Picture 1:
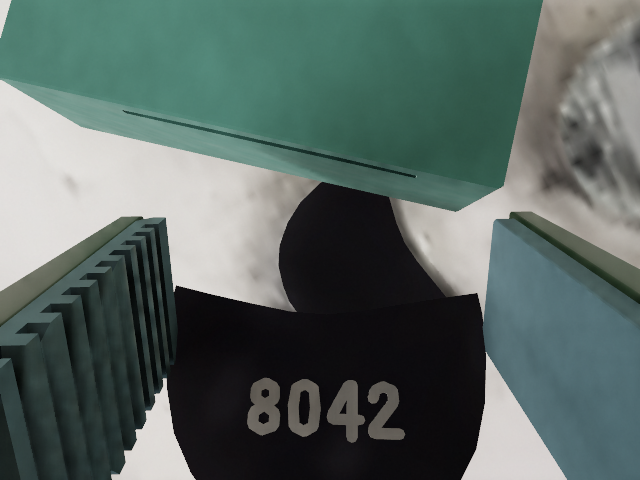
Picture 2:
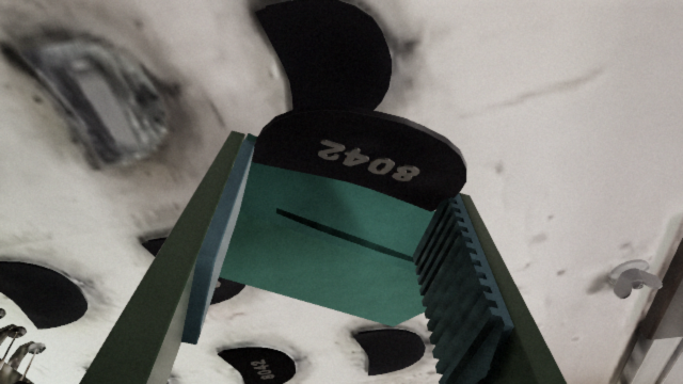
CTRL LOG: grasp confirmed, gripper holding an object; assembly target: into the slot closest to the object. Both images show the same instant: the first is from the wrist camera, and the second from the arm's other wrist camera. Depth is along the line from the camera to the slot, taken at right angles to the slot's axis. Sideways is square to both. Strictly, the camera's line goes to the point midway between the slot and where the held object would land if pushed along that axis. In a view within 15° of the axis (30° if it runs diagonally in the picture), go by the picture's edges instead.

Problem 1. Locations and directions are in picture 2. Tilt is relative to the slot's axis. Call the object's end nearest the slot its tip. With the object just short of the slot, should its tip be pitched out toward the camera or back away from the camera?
Out toward the camera

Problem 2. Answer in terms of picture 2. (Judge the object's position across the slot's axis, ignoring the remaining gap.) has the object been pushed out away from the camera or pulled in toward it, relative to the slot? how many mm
pulled in toward the camera, 9.5 mm

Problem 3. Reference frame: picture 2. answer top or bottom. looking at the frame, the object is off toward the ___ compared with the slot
top
